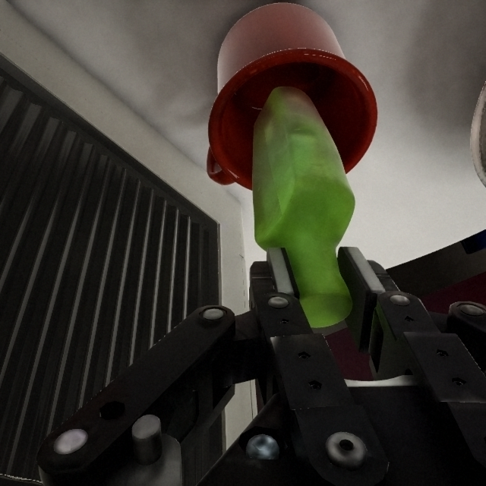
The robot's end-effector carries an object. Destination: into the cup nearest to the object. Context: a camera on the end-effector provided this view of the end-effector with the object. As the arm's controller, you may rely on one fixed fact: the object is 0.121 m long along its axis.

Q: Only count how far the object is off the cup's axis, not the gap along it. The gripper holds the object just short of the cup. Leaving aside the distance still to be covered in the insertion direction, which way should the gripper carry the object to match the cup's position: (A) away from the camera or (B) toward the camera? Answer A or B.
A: A

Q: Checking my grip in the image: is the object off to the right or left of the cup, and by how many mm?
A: Left, 3 mm

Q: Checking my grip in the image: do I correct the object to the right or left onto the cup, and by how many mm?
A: Right, 3 mm

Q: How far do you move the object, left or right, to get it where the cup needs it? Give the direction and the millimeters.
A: 3 mm right
